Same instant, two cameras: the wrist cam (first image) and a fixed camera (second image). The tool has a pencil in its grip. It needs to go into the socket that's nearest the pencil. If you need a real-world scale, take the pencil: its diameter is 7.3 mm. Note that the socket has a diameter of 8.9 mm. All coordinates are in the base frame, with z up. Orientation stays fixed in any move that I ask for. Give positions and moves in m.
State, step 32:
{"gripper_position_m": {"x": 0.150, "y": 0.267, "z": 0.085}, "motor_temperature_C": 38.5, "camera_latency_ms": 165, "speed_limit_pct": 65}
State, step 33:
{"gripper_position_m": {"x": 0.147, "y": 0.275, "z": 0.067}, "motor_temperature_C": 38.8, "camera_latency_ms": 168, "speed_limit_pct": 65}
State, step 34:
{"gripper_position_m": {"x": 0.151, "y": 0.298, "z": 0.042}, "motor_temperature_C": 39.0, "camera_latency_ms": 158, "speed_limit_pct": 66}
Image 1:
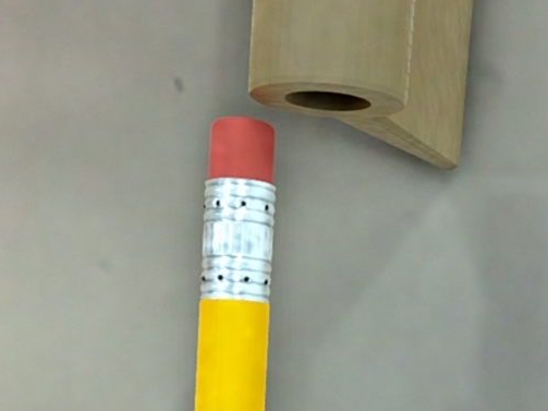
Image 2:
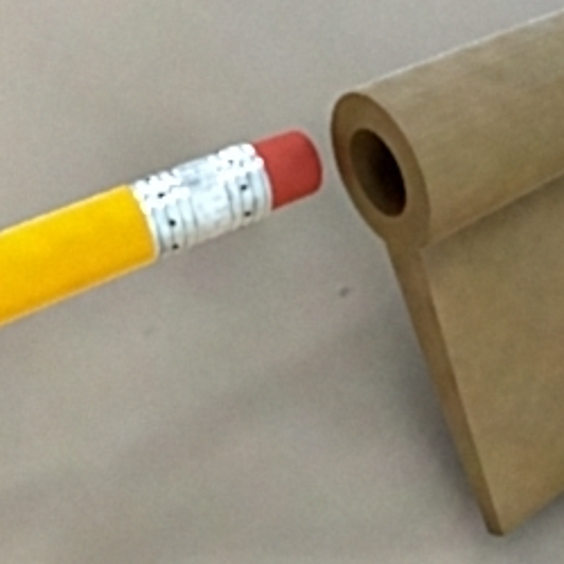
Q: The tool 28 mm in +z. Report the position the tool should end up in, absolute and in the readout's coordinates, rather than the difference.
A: {"x": 0.151, "y": 0.298, "z": 0.070}
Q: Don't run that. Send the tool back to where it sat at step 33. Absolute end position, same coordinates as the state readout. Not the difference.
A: {"x": 0.147, "y": 0.275, "z": 0.067}
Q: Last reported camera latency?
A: 158 ms
